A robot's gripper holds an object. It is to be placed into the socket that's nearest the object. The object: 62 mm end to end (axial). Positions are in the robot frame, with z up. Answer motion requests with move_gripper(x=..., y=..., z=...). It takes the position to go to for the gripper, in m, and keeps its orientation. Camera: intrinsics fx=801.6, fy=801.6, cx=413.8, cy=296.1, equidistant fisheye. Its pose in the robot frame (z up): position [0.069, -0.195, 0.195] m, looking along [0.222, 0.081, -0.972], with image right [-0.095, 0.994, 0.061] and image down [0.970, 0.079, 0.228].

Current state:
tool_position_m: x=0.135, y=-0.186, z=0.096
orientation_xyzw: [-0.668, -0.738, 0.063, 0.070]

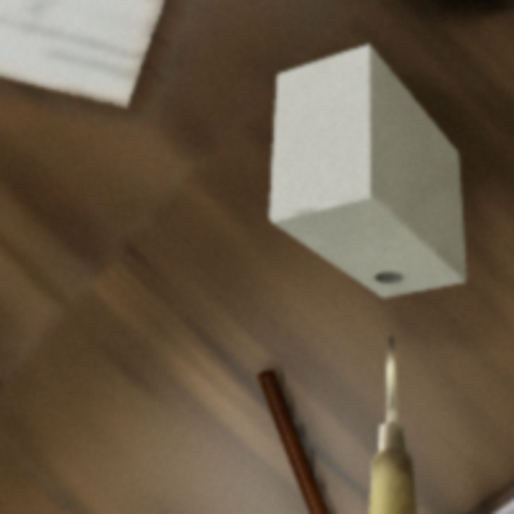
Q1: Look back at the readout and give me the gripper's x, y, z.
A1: x=0.135, y=-0.186, z=0.096
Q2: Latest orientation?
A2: [-0.668, -0.738, 0.063, 0.070]
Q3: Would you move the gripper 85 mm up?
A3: move_gripper(x=0.135, y=-0.186, z=0.181)
